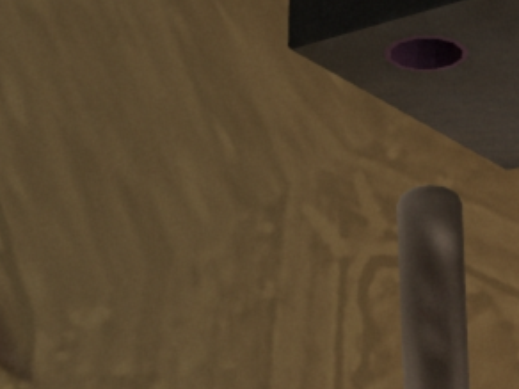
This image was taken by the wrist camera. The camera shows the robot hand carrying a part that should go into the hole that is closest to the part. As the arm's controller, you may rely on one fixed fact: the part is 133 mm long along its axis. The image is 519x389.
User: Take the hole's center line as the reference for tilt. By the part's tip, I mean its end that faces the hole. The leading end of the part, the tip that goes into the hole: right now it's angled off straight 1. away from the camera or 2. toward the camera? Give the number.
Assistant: 2

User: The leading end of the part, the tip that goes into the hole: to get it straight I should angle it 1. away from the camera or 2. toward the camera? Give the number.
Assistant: 1

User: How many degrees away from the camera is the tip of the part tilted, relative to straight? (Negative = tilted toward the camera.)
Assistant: -12°

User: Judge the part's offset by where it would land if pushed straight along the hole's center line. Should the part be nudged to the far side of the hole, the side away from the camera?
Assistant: Yes

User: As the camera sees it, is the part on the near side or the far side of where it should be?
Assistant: the near side

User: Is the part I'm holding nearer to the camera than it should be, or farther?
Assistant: It's nearer than it should be.
